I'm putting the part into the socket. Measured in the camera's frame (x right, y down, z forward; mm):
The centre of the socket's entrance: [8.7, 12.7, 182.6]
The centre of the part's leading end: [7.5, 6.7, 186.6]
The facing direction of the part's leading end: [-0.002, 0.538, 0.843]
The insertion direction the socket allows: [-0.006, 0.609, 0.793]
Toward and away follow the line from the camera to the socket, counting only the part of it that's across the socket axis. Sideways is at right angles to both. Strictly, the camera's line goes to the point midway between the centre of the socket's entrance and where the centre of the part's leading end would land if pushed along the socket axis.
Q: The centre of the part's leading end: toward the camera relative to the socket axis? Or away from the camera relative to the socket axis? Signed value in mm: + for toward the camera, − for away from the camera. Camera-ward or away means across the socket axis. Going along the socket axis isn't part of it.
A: -7.0

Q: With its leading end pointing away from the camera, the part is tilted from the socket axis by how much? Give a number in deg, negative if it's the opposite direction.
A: 5.0

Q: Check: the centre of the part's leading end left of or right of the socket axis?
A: Left
